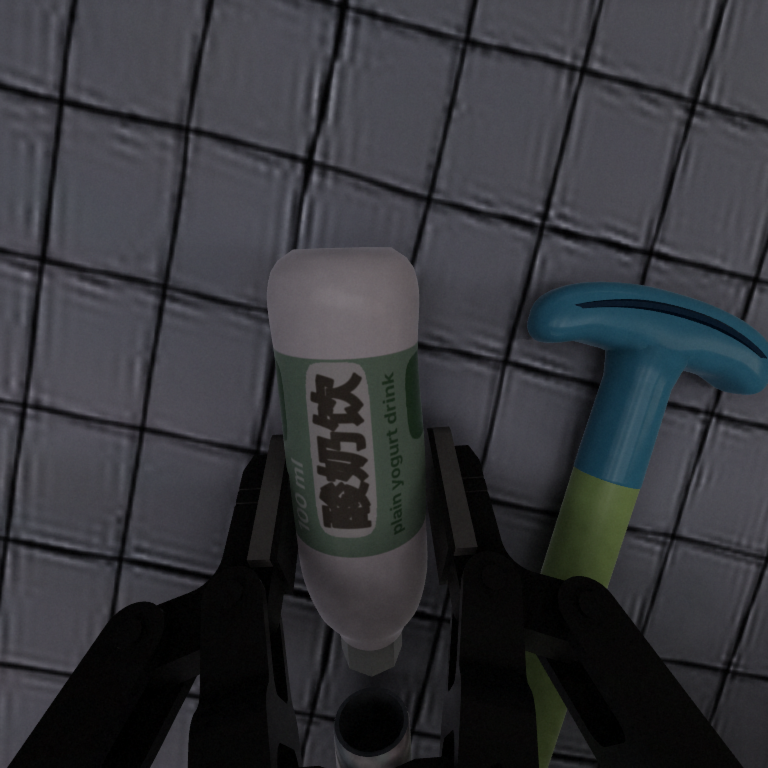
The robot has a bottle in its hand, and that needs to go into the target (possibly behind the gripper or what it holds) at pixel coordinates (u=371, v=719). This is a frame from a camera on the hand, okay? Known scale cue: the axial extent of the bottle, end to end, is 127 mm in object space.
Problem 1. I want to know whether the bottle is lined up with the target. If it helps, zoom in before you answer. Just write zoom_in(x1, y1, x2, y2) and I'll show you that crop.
zoom_in(160, 340, 580, 760)
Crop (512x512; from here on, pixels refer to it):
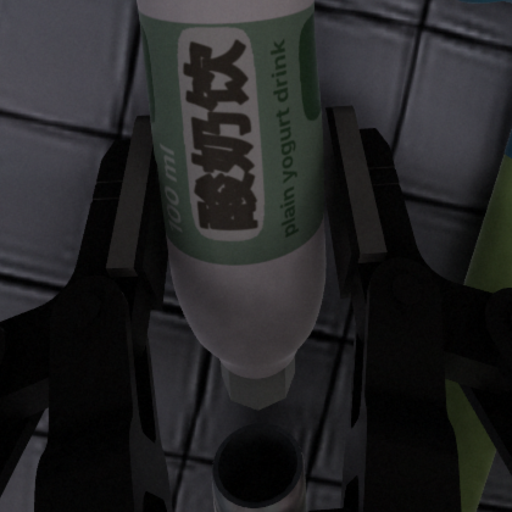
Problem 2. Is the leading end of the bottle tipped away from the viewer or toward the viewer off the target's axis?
away
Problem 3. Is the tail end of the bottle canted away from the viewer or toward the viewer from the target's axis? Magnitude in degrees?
toward, 12°
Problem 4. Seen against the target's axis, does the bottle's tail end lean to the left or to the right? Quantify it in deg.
0°
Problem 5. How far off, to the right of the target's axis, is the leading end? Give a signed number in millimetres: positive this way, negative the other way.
2.2
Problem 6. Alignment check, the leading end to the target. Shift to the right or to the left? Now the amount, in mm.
left, 2.2 mm
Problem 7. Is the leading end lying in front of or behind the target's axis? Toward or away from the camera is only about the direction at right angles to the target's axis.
behind
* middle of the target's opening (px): (258, 462)
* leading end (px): (258, 374)
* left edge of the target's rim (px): (218, 468)
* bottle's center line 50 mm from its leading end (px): (247, 221)
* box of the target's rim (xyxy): [218, 428, 297, 502]
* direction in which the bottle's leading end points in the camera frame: [0.04, 0.95, 0.32]
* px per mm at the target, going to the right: 3.7
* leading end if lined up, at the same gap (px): (251, 387)
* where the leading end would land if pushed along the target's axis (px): (264, 447)
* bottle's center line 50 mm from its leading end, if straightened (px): (244, 199)
